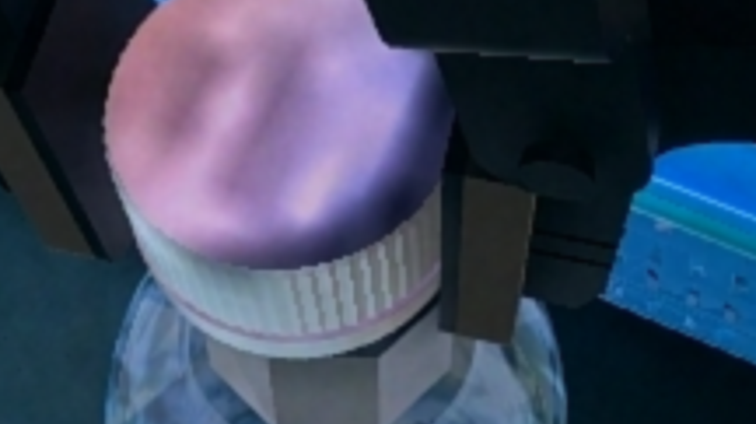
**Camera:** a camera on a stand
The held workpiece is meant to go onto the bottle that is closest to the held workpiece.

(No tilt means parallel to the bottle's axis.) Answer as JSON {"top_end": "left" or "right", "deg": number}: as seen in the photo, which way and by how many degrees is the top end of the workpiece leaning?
{"top_end": "left", "deg": 3}

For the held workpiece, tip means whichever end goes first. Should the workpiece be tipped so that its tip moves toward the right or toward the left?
Its tip should move toward the left.

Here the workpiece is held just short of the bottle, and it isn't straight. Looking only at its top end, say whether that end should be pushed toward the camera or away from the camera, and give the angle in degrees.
Away from the camera, 8°

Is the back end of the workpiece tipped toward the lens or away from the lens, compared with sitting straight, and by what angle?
Toward the lens, 8°

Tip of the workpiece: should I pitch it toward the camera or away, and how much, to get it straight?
Toward, 8°

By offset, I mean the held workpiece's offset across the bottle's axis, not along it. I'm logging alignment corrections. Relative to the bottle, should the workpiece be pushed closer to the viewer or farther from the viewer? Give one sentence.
It should be pushed closer to the viewer.

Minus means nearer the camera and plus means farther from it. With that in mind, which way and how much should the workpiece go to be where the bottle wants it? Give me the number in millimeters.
-3 mm

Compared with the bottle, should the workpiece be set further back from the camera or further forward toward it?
Further forward

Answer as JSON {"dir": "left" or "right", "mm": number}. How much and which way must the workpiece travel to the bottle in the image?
{"dir": "right", "mm": 2}

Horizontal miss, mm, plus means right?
-2 mm

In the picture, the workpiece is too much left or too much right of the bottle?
Too much left
